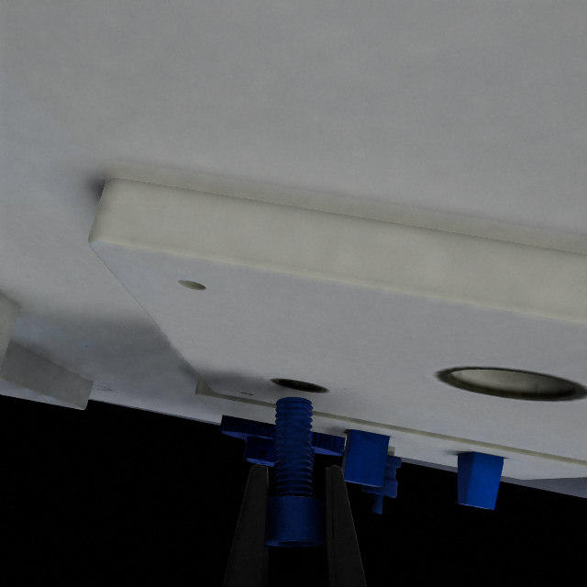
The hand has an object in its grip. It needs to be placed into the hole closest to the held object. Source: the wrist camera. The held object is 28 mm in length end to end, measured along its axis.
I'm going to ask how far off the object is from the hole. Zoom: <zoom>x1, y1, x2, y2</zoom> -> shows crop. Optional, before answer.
<zoom>180, 360, 390, 570</zoom>
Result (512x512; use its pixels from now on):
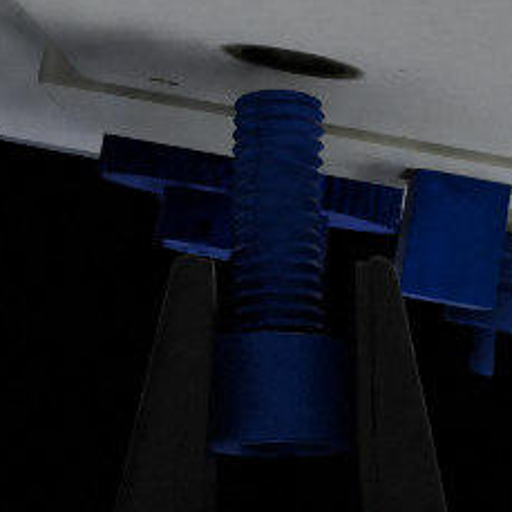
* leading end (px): (279, 103)
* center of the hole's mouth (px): (292, 61)
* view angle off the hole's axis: 81 deg
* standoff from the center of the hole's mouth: 3.4 mm
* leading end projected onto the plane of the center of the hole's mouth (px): (286, 65)

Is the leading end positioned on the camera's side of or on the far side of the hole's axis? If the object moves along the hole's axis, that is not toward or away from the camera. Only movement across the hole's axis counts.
far side

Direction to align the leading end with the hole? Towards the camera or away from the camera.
towards

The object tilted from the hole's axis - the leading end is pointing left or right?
left

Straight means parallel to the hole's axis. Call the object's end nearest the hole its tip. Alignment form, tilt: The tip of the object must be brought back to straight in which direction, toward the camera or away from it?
The tip must be brought back 11° toward the camera.
